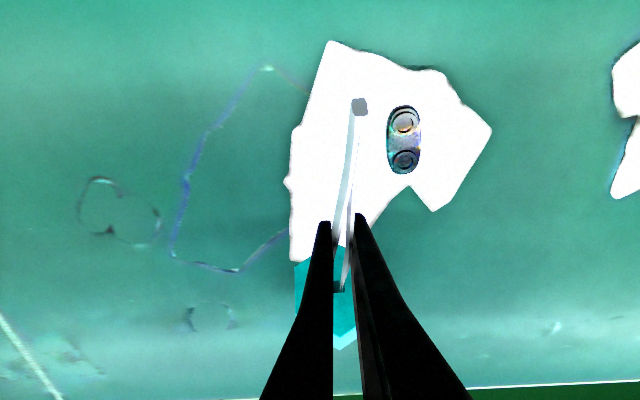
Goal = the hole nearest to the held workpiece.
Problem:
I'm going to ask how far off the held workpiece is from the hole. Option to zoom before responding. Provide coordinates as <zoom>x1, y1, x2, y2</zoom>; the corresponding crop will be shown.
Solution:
<zoom>290, 250, 390, 350</zoom>
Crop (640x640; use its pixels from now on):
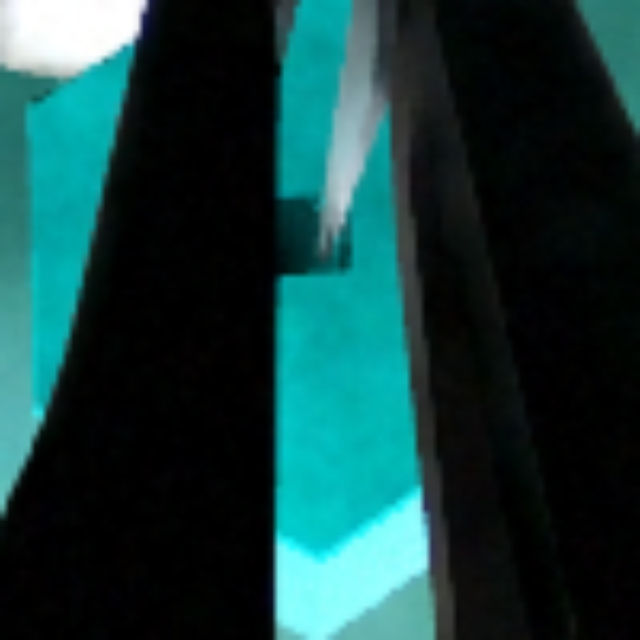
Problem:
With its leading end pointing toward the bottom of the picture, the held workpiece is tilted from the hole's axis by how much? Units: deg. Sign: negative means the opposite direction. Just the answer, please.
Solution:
0
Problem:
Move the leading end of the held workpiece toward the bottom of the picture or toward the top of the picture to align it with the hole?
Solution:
up
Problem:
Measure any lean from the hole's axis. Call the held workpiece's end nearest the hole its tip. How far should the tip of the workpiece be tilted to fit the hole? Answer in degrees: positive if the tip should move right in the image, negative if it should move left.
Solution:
+3°
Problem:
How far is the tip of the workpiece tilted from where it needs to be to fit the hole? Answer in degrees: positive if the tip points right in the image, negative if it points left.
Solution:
-3°
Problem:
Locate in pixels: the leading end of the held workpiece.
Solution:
[286, 257]
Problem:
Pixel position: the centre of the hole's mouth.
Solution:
[297, 235]
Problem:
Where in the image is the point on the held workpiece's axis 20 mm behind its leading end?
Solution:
[298, 171]
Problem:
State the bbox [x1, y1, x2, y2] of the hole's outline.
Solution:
[242, 193, 353, 278]
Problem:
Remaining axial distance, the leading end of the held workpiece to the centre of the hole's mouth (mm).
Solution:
12 mm
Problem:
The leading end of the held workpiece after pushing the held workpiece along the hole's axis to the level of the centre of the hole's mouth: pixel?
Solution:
[287, 302]
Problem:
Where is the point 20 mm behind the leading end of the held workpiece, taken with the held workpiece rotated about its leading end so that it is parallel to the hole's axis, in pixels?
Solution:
[283, 172]
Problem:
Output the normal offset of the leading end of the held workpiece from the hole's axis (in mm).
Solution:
5
